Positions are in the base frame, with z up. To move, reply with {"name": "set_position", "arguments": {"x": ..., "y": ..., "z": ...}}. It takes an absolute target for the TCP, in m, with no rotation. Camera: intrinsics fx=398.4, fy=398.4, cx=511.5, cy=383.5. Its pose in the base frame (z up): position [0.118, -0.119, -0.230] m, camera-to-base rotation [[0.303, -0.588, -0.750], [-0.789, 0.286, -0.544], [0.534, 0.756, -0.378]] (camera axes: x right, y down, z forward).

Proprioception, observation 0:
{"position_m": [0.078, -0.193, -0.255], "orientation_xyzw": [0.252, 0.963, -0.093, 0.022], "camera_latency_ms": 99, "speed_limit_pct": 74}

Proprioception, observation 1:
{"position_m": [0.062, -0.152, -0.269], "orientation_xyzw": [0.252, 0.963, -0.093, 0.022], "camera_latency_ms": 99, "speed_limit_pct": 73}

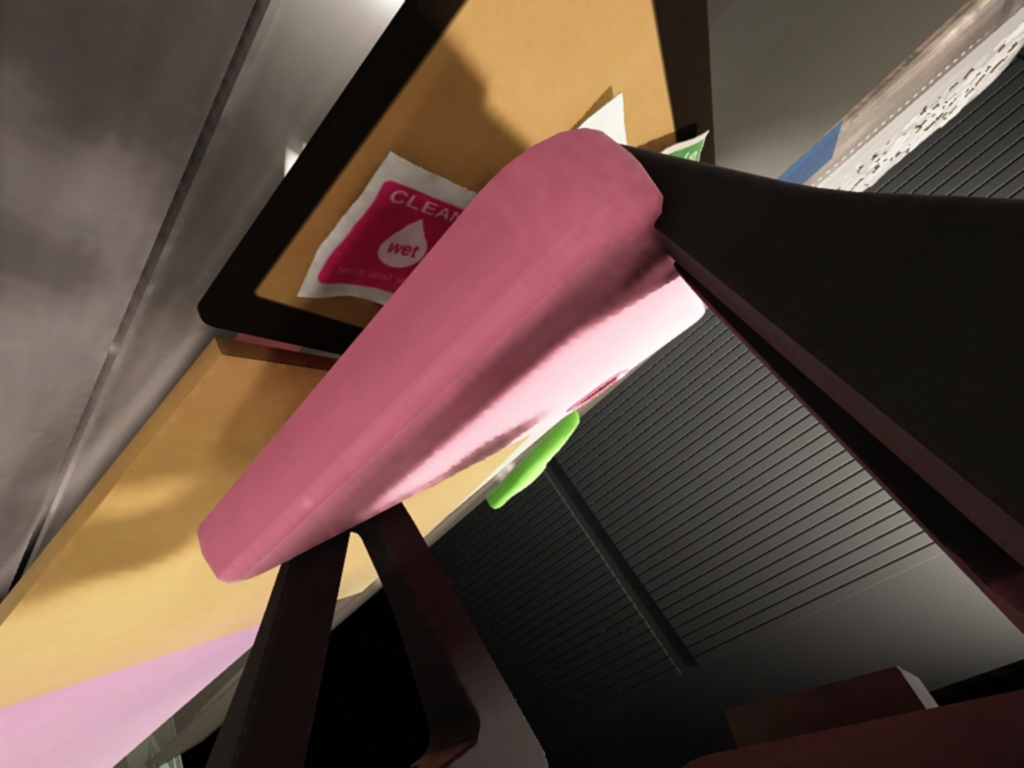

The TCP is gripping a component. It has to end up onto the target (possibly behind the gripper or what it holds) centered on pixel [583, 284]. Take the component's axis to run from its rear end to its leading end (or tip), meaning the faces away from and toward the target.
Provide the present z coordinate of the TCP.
-0.269 m
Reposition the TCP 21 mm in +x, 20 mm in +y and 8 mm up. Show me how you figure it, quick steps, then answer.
Now at [0.062, -0.152, -0.269]
Move by [0.021, 0.020, 0.008]
x: 0.062 + 0.021 = 0.083
y: -0.152 + 0.020 = -0.132
z: -0.269 + 0.008 = -0.261
Answer: {"name": "set_position", "arguments": {"x": 0.083, "y": -0.132, "z": -0.261}}
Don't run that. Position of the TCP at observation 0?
[0.078, -0.193, -0.255]
